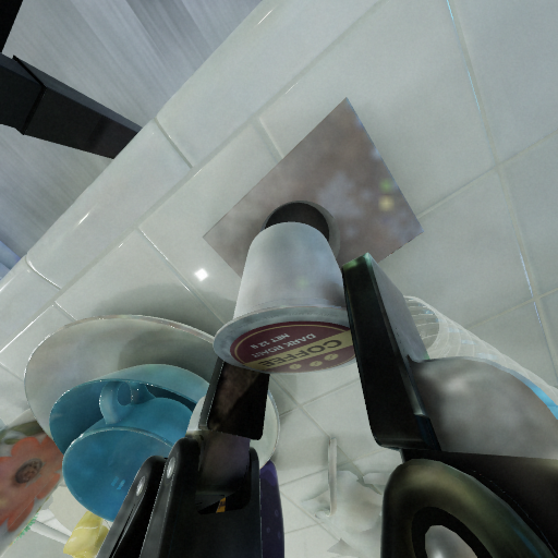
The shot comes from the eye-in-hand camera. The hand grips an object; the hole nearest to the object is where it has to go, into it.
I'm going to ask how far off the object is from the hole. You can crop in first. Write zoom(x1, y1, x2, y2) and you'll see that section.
zoom(120, 150, 380, 410)
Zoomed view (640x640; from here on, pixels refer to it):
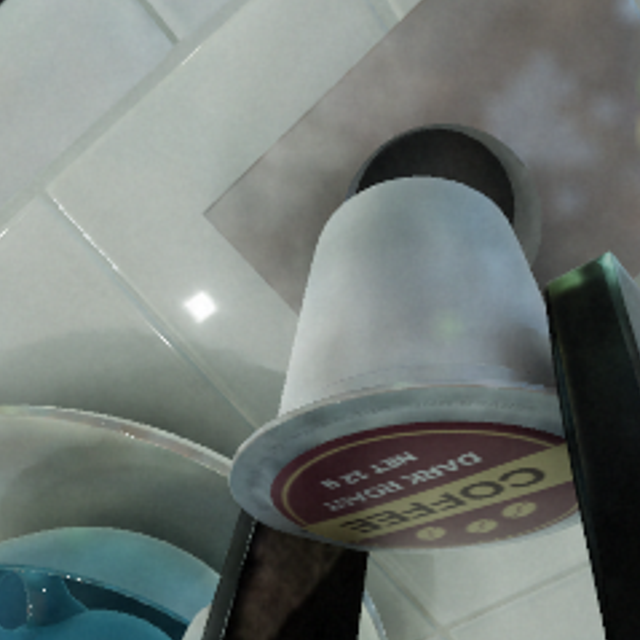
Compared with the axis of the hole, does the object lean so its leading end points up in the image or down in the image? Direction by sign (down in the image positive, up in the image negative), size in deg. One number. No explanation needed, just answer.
-28
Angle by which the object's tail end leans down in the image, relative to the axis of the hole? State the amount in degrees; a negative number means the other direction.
28
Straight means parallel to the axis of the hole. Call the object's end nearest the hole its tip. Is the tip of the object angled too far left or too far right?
Too far left
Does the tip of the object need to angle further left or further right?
Further right
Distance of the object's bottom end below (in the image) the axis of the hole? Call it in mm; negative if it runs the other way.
3.7
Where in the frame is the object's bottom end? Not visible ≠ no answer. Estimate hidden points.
(414, 259)
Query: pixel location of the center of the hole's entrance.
(440, 232)
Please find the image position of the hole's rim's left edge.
(340, 231)
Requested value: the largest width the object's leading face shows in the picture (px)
196
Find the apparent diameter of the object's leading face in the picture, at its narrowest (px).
149
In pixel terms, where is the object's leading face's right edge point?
(511, 257)
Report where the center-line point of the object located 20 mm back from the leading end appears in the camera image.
(421, 341)
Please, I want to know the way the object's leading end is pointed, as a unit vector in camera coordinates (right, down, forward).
[-0.02, -0.75, 0.66]
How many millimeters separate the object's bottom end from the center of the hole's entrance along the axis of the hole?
Hard to tell from nearly end-on: about 6 to 17 mm. A look from the side would help.
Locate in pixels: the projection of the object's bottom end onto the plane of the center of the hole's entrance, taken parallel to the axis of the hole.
(414, 250)
